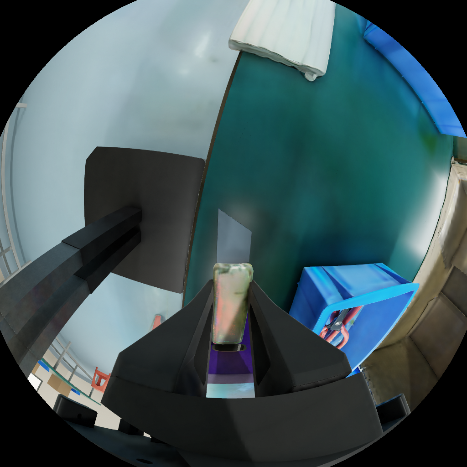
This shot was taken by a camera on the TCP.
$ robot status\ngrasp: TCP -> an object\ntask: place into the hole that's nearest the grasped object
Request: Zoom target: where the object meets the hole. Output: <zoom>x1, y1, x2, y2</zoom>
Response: <zoom>170, 230, 300, 360</zoom>
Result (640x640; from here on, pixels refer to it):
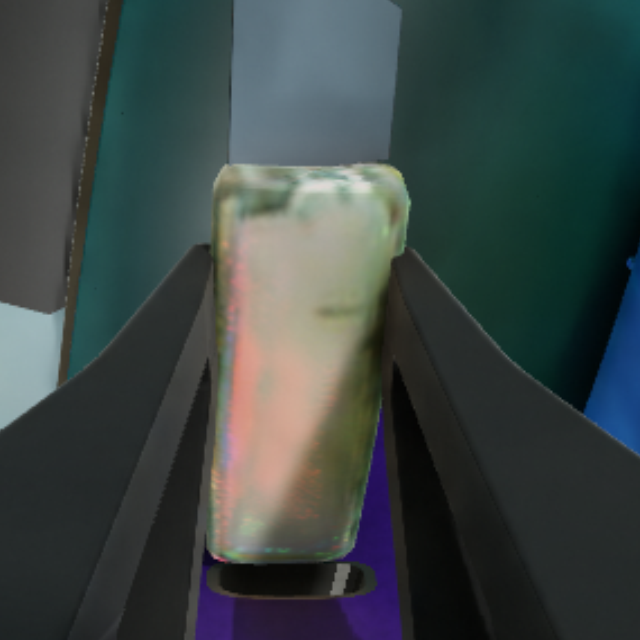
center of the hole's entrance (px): (292, 579)
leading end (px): (279, 552)
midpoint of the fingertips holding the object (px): (301, 280)
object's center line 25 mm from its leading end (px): (286, 463)
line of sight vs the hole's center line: 31°
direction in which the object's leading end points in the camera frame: [-0.07, 0.94, 0.34]
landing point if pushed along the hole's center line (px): (276, 570)
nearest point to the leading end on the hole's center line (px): (295, 562)
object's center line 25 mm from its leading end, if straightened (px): (291, 466)
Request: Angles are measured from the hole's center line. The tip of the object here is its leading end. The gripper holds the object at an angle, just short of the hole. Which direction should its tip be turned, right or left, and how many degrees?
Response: Left, 2 degrees
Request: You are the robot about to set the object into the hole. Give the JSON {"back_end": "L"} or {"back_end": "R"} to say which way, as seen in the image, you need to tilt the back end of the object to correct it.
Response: {"back_end": "R"}
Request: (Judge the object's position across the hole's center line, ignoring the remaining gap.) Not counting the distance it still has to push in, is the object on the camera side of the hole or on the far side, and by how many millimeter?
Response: On the far side, 1.5 mm.
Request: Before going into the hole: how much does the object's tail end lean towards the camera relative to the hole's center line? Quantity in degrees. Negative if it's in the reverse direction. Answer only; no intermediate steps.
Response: -1
